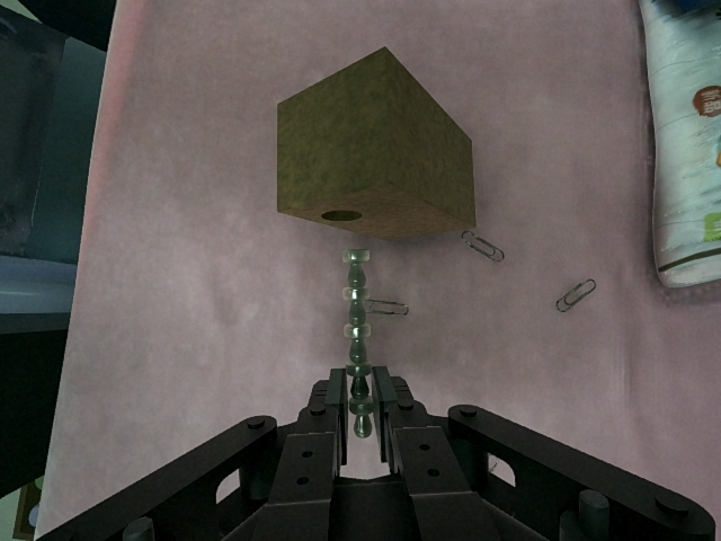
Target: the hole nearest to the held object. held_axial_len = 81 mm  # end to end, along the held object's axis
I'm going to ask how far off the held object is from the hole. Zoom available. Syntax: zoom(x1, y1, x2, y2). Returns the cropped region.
zoom(240, 160, 440, 360)
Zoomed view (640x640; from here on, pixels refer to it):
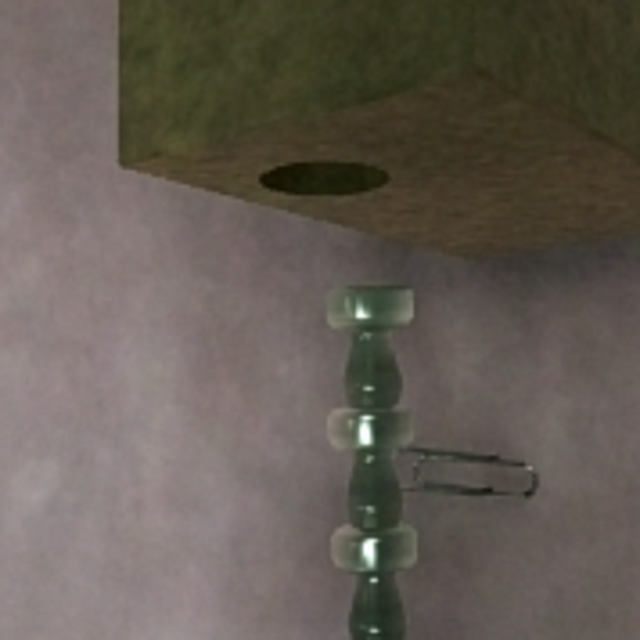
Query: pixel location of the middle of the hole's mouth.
[324, 179]
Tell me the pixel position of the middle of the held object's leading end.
[368, 287]
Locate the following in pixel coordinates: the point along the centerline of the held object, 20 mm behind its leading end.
[374, 436]
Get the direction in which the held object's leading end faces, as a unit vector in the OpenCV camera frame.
[-0.04, -1.00, -0.04]
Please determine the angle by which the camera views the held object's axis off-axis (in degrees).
89
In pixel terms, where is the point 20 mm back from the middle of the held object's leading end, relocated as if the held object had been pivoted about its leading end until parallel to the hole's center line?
[371, 437]
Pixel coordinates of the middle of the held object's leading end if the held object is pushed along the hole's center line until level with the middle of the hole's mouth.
[366, 186]
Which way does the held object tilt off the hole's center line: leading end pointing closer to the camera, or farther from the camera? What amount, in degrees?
8° closer
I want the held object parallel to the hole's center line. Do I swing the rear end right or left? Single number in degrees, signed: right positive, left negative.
-2
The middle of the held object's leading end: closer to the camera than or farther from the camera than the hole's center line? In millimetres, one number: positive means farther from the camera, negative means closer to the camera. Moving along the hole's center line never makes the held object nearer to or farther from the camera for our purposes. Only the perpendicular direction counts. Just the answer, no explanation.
+3.6
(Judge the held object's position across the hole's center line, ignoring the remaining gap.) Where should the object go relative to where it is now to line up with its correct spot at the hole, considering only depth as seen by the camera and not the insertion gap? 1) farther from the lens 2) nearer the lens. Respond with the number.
2
